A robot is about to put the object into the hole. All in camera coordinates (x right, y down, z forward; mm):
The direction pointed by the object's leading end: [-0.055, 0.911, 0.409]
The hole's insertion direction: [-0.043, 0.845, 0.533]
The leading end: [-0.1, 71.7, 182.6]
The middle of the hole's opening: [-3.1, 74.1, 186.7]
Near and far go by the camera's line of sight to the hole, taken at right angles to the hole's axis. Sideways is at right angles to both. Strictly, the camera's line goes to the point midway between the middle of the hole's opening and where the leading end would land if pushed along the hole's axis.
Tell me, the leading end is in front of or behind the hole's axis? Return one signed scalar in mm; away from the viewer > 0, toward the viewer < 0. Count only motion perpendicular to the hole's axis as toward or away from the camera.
-2
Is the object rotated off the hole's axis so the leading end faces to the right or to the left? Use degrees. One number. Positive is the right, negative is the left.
0
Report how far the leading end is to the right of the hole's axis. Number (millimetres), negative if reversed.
+3
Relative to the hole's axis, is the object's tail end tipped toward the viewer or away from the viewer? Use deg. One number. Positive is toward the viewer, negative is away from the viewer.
-8
